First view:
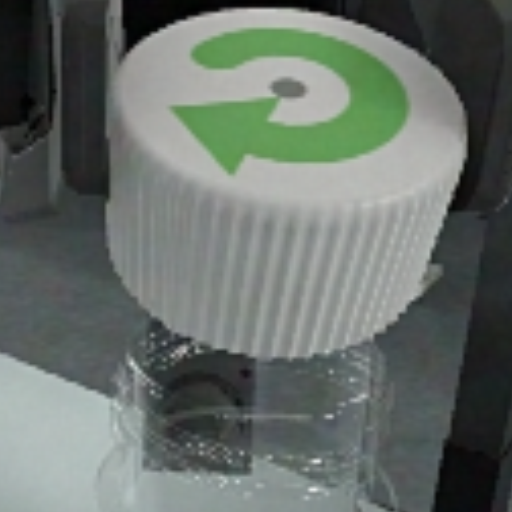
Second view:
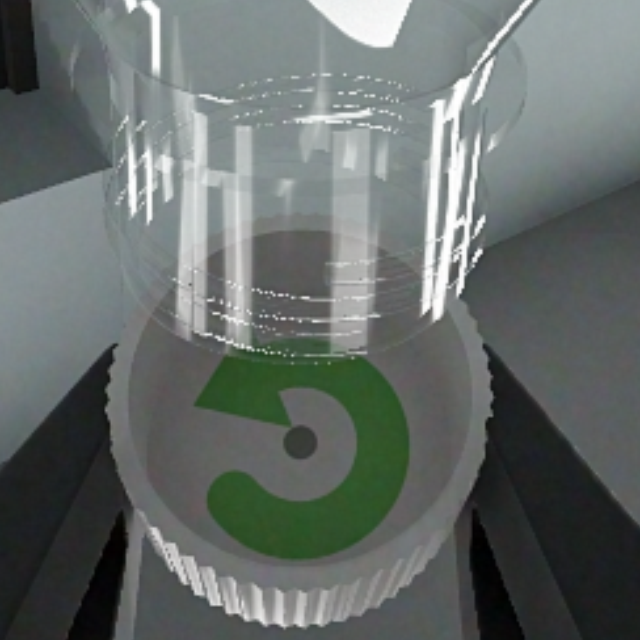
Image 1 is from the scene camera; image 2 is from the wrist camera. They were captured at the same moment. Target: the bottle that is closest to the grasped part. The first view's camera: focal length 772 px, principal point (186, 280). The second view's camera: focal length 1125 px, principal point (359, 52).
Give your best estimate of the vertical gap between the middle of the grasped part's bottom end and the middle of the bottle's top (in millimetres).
11.4
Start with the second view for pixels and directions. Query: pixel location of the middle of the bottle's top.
(296, 247)
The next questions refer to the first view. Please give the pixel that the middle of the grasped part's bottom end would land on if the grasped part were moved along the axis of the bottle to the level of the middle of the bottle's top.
(257, 336)
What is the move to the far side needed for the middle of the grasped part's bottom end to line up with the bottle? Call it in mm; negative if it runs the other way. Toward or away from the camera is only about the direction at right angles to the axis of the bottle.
-3.2
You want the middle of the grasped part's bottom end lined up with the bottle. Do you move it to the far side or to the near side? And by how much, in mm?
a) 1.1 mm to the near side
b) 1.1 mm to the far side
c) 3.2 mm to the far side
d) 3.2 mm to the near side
d
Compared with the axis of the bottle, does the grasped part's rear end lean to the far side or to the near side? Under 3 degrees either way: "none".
near side
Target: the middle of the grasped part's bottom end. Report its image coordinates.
(264, 234)
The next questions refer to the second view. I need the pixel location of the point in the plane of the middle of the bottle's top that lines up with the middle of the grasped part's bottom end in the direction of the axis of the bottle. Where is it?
(305, 273)
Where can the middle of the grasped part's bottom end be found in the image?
(301, 383)
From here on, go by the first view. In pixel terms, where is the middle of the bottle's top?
(253, 349)
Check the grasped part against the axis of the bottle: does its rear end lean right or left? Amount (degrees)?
4 degrees right
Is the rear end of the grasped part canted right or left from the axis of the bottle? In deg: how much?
4 degrees right
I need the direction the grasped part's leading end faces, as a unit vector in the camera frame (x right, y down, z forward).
[-0.04, 0.68, 0.73]
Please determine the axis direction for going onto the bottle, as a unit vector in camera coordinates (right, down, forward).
[-0.03, 0.93, 0.36]
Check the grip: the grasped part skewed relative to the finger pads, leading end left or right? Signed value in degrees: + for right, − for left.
1
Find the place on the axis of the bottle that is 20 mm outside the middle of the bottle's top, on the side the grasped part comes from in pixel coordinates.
(267, 156)
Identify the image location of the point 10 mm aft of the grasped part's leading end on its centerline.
(277, 155)
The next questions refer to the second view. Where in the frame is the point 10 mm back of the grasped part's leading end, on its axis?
(300, 423)
